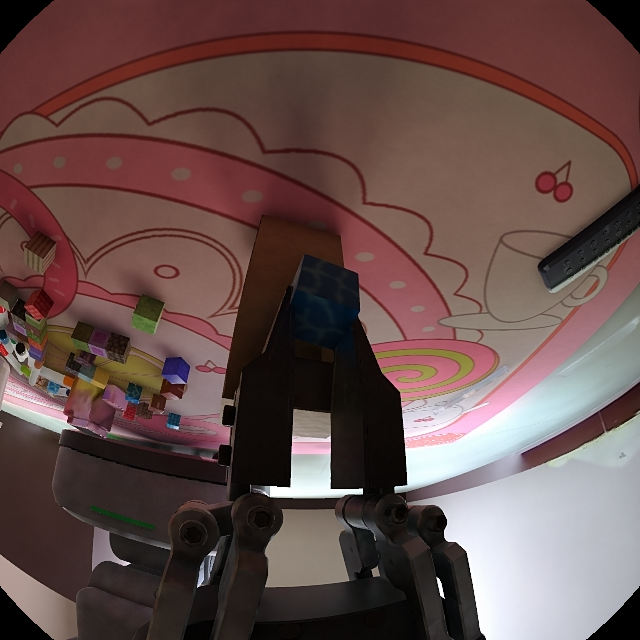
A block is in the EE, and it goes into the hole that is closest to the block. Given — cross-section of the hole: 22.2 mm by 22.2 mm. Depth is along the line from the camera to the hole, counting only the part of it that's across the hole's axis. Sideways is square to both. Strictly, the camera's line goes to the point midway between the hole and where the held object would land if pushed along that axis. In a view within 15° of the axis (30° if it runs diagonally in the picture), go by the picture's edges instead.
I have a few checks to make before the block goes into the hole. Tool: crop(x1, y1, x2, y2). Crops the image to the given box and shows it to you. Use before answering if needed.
crop(230, 260, 350, 380)
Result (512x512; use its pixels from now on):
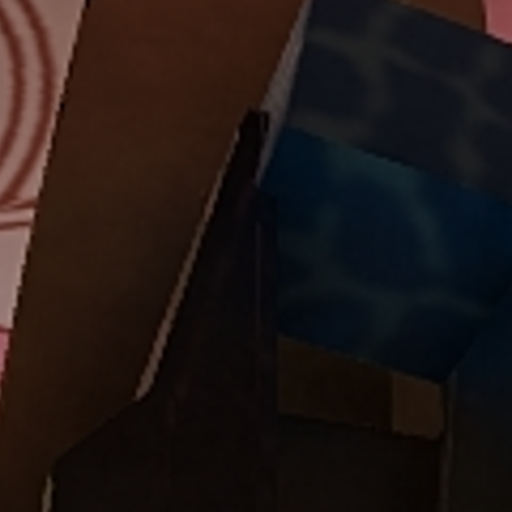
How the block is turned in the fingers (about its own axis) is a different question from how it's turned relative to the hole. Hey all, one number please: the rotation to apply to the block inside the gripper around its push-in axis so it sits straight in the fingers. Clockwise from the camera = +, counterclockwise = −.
-8.1°
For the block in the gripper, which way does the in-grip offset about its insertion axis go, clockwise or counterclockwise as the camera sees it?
clockwise
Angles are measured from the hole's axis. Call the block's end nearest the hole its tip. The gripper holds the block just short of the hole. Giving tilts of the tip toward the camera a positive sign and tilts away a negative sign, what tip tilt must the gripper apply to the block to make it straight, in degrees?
-5.4°
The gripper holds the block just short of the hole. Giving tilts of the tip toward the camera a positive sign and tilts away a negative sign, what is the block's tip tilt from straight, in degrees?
+5.4°
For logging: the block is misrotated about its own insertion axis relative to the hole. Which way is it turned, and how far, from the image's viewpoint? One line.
clockwise 7.4 degrees
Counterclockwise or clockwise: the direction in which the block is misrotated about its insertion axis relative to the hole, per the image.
clockwise
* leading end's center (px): [338, 264]
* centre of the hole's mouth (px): [318, 307]
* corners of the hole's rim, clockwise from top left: [203, 184], [433, 234], [443, 439], [182, 393]
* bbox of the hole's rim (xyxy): [182, 184, 443, 439]
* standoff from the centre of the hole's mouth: 6 mm
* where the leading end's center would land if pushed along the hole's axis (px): [316, 305]
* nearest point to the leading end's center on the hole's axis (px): [340, 266]
